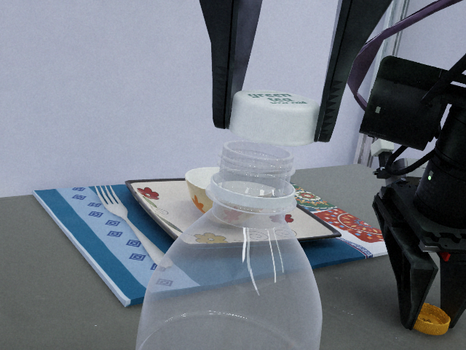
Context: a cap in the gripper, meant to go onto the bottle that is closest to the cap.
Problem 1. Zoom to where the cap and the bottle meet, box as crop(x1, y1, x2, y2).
crop(210, 30, 400, 220)
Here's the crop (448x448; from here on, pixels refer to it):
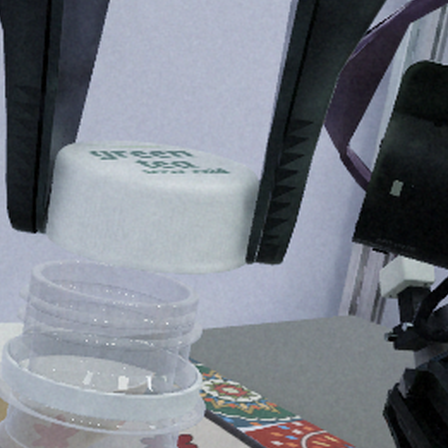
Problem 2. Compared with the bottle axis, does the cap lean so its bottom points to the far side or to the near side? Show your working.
If it were straight, the cap would be seen about 79° from end-on
It's seen about 75° from end-on
Its back end leans 79 - 75 = 4° to the near side, so its bottom points to the far side
=> Far side
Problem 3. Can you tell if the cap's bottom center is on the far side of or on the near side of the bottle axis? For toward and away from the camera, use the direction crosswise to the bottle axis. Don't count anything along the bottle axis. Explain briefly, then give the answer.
Bottom at [146, 243], bottle at [115, 281]
Gap along the axis ≈ 5.3 mm
Pushed straight on, it lands at [141, 278]
Its miss has a component of 7.0 px to the far side
Scale that way ≈ 1.49 px/mm
Offset = 7.0 / 1.49 = 4.7 mm
=> Far side
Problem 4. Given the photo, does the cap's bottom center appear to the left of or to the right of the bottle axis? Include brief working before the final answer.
Bottom at [146, 243], bottle at [115, 281]
Gap along the axis ≈ 5.3 mm
Pushed straight on, it lands at [141, 278]
Its miss has a component of 24.6 px right
Scale that way ≈ 6.78 px/mm
Offset = 24.6 / 6.78 = 3.6 mm
=> Right
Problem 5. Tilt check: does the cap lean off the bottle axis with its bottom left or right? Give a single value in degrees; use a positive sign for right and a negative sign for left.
1
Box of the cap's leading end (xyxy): [45, 216, 249, 274]
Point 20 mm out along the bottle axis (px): [137, 144]
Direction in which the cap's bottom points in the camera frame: [-0.11, 0.93, 0.34]
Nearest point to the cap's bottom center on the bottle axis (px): [121, 245]
